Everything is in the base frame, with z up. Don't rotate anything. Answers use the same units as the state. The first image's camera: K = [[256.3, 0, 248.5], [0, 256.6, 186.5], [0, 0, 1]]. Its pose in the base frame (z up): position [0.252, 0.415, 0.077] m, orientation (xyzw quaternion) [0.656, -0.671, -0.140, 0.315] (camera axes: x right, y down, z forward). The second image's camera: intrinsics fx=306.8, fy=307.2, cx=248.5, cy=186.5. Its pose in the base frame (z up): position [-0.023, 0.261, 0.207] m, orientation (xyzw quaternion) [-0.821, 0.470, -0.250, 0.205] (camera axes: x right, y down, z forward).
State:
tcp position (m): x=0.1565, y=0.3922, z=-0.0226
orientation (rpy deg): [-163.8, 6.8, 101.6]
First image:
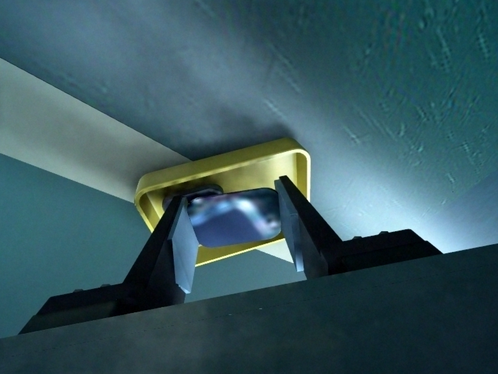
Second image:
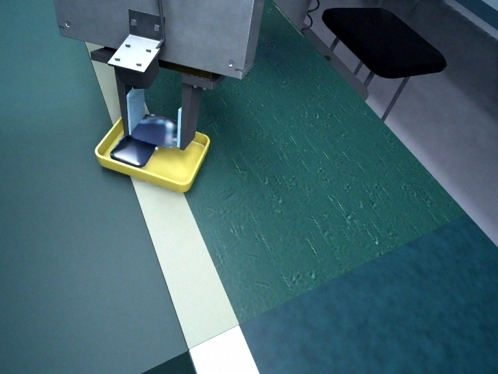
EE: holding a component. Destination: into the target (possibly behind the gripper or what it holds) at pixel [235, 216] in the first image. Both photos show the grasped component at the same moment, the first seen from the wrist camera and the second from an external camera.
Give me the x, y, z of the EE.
x=0.1565, y=0.3922, z=-0.0226
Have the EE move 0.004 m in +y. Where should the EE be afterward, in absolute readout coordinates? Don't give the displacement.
x=0.1565, y=0.3962, z=-0.0226
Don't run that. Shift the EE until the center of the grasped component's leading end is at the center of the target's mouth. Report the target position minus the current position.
x=-0.0090, y=-0.0015, z=-0.0105
